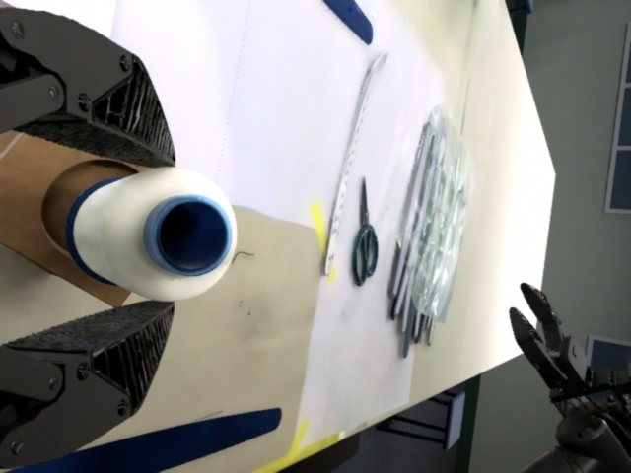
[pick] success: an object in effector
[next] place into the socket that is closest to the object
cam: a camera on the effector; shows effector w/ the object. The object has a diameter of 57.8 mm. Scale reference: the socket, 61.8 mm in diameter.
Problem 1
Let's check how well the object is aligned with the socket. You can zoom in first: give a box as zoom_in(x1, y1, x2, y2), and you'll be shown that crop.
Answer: zoom_in(0, 80, 330, 410)
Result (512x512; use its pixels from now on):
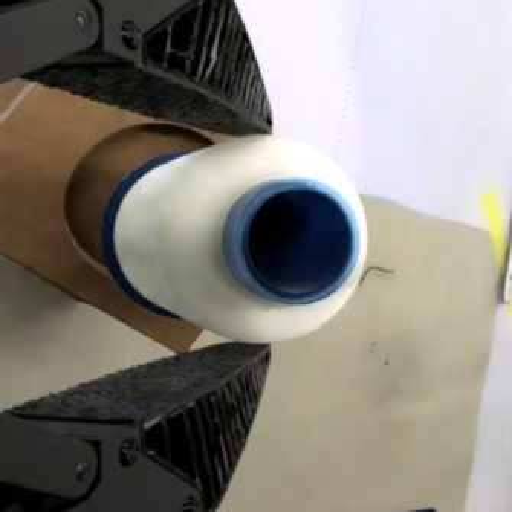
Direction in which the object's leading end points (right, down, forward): [-0.54, -0.01, 0.84]
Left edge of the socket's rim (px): (65, 218)
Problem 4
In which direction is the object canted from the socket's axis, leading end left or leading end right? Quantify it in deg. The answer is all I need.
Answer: Left, 3°
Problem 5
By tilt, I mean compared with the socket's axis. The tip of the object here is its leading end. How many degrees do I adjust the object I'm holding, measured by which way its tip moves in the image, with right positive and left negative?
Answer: 3°
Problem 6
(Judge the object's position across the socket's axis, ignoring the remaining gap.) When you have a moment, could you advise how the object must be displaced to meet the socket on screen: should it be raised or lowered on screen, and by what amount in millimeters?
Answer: Raised, 6 mm
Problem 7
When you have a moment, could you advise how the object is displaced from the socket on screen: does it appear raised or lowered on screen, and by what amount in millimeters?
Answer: Lowered, 6 mm
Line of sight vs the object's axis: 11°
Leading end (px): (193, 235)
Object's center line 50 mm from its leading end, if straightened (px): (225, 276)
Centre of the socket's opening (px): (160, 207)
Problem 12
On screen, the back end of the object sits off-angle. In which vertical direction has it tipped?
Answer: Up
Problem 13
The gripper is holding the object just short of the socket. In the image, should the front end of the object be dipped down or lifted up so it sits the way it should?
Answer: up
